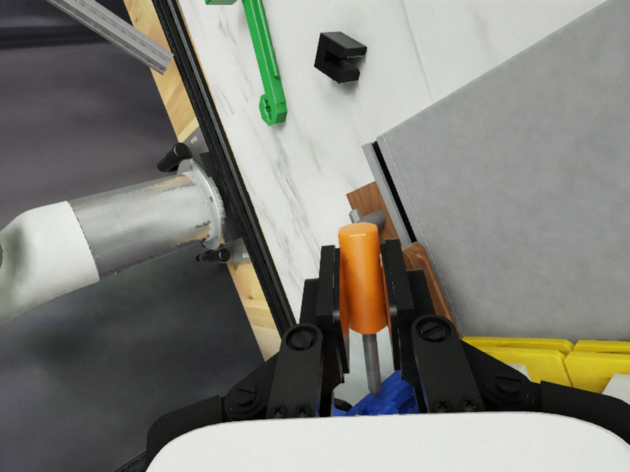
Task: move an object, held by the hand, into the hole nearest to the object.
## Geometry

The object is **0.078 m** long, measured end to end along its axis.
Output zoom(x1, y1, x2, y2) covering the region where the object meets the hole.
zoom(310, 310, 420, 420)
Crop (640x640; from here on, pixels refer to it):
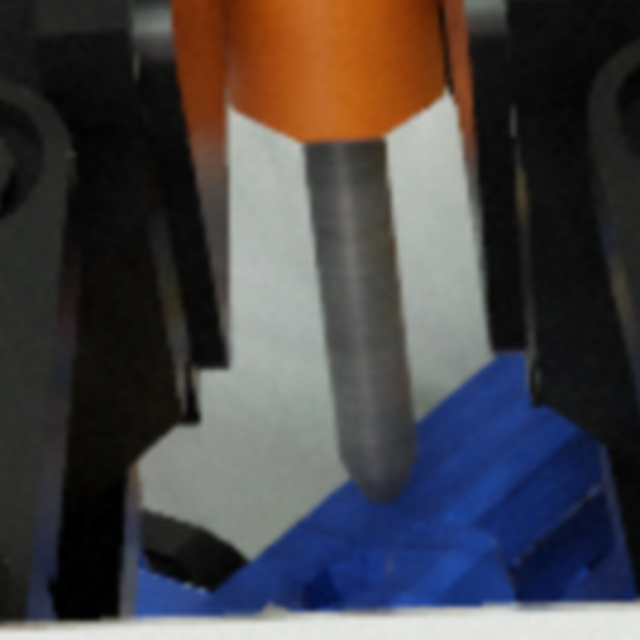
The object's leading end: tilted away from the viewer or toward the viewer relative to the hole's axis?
Away
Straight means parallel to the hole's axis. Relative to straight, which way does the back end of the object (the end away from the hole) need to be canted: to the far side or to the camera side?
Far side
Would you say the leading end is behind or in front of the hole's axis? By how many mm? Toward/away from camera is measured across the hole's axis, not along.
Behind, 3 mm
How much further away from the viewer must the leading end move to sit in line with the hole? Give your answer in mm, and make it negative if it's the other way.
-3
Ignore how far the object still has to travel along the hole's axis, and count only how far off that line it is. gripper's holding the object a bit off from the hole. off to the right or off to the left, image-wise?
to the right
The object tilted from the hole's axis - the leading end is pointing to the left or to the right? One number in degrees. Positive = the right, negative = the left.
-12.9
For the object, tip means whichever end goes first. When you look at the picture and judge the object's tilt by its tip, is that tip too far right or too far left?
The tip is too far left.
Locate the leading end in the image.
(382, 493)
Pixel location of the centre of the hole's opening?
(336, 572)
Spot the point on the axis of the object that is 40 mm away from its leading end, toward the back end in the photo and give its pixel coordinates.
(331, 33)
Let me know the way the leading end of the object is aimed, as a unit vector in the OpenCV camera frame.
[0.14, 0.94, 0.30]
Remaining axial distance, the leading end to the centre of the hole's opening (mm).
3 mm
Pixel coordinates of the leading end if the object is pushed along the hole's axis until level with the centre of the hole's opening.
(396, 527)
